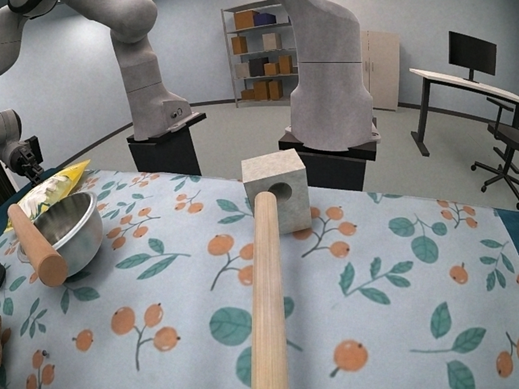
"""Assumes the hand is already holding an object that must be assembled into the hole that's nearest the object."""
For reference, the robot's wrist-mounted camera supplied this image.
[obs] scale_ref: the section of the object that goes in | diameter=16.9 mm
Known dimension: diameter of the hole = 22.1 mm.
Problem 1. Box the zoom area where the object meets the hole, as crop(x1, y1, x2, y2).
crop(200, 130, 330, 260)
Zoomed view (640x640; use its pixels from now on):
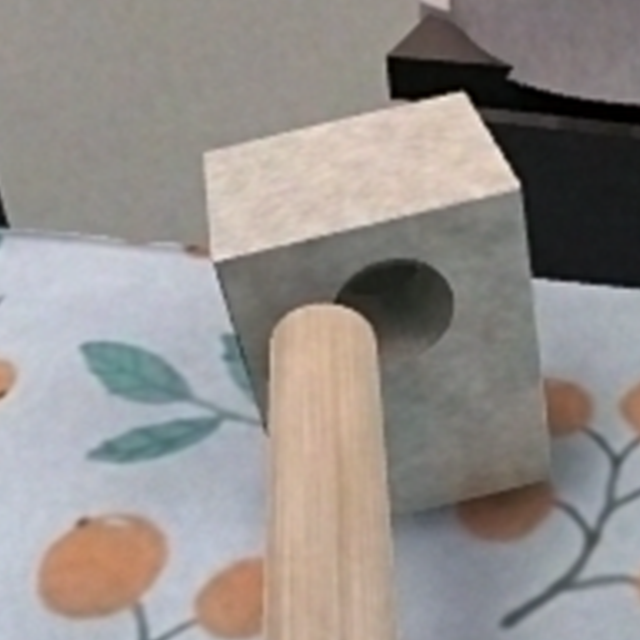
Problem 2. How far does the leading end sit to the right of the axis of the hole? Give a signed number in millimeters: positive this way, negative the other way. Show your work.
Leading end at (323, 342), hole at (393, 312)
Gap along the axis ≈ 16.4 mm
Pushed straight in, it lands at (311, 288)
Its miss has a component of 73.1 px to the left
Scale that way ≈ 5.72 px/mm
Offset = 73.1 / 5.72 = 12.8 mm
So: -12.8
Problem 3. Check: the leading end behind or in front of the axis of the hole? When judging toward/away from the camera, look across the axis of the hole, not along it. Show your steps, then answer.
Leading end at (323, 342), hole at (393, 312)
Gap along the axis ≈ 16.4 mm
Pushed straight in, it lands at (311, 288)
Its miss has a component of 43.9 px toward the viewer
Scale that way ≈ 4.72 px/mm
Offset = 43.9 / 4.72 = 9.3 mm
So: in front
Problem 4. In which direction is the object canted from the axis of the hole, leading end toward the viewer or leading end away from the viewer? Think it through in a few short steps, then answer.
If it were straight, the object would be seen about 36° from end-on
It's seen about 40° from end-on
Its rear end leans 40 - 36 = 4° away from the viewer, so its leading end points toward the viewer
So: toward
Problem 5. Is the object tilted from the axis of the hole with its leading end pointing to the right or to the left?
right
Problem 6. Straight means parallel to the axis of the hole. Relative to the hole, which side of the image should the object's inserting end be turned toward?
Left
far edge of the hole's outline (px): (405, 360)
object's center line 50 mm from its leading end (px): (330, 587)
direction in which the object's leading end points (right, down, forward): [0.00, -0.62, 0.79]
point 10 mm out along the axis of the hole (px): (403, 344)
